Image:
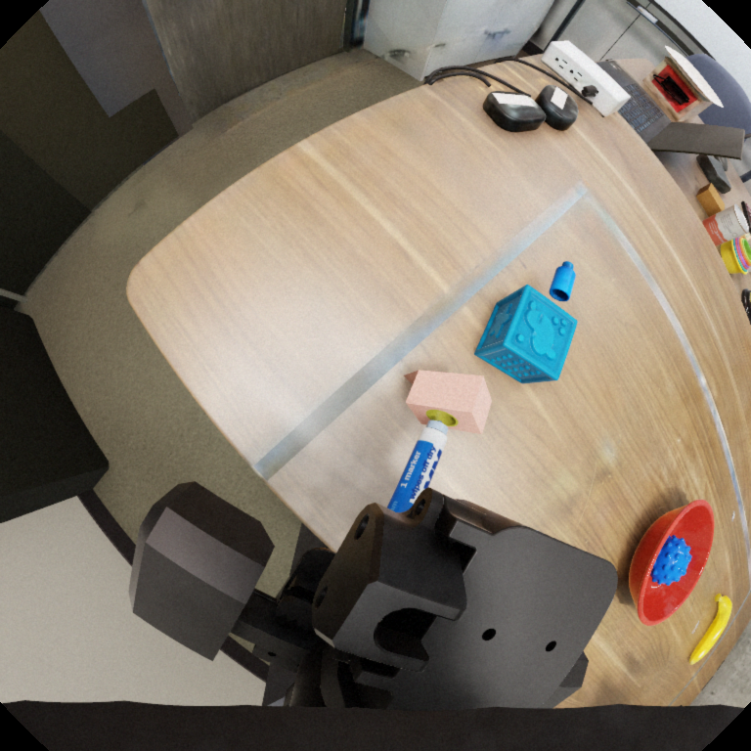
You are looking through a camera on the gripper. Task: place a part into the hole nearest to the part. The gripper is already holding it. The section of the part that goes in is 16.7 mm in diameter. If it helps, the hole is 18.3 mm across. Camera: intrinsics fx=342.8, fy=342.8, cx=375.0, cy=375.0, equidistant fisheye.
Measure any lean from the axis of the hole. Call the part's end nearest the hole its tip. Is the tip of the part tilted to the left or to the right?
The tip is tilted to the right.

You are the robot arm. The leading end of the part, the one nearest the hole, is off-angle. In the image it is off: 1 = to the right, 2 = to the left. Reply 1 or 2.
1

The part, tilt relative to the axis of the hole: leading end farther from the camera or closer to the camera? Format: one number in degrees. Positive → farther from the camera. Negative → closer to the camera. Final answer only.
1

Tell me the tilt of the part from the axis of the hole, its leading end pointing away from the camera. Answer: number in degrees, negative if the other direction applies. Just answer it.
1
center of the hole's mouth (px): (442, 418)
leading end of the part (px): (440, 420)
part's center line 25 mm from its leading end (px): (425, 456)
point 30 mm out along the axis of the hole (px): (425, 461)
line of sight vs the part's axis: 67°
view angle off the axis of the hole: 67°
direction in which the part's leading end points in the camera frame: [0.42, -0.80, 0.43]
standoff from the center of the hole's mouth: 2.8 mm
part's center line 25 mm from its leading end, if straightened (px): (426, 457)
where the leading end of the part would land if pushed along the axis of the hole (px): (441, 416)
